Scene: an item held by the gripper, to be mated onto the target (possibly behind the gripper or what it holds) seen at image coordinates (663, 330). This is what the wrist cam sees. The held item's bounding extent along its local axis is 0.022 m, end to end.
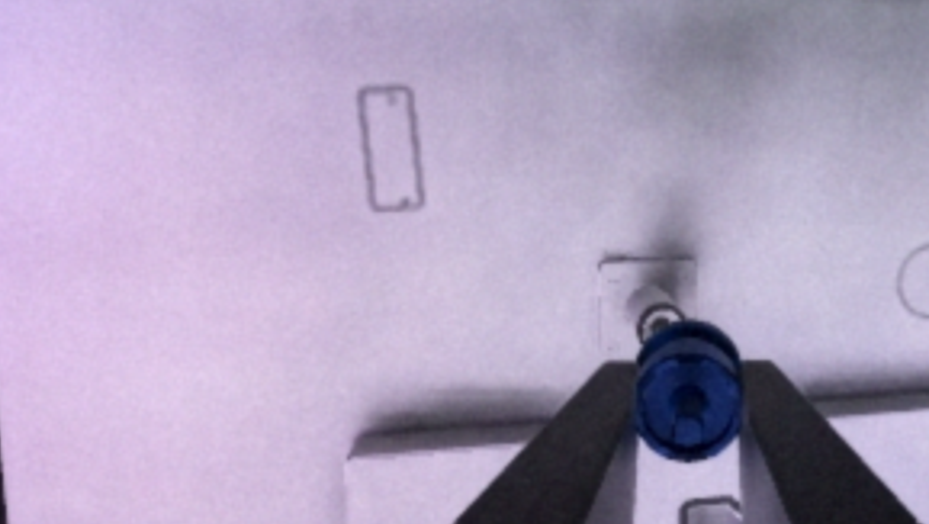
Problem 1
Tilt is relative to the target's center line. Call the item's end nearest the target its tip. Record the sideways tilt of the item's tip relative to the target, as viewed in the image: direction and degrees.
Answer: Right, 12°
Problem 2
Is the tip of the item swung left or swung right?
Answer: It's swung right.
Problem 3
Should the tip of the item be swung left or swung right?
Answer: It should be swung left.
